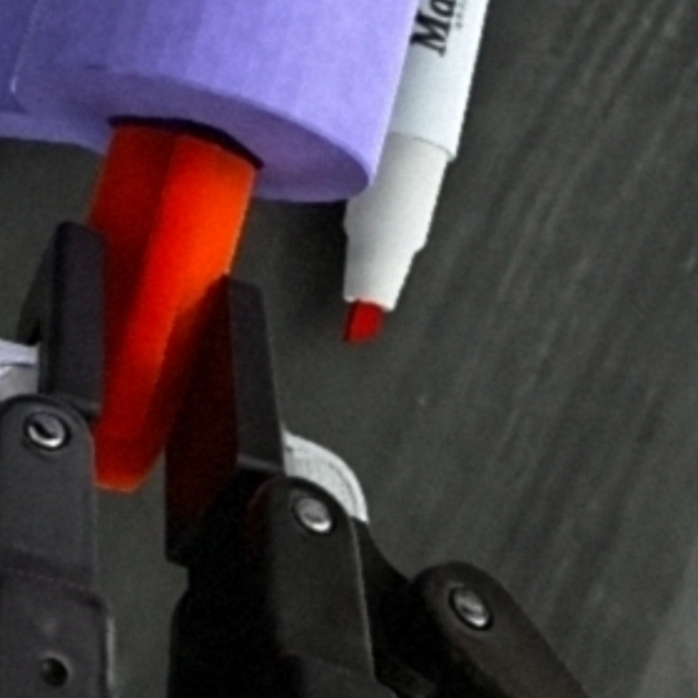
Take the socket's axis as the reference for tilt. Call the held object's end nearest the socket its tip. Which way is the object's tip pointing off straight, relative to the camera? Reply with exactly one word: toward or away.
away
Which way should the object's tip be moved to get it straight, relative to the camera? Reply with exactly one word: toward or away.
toward
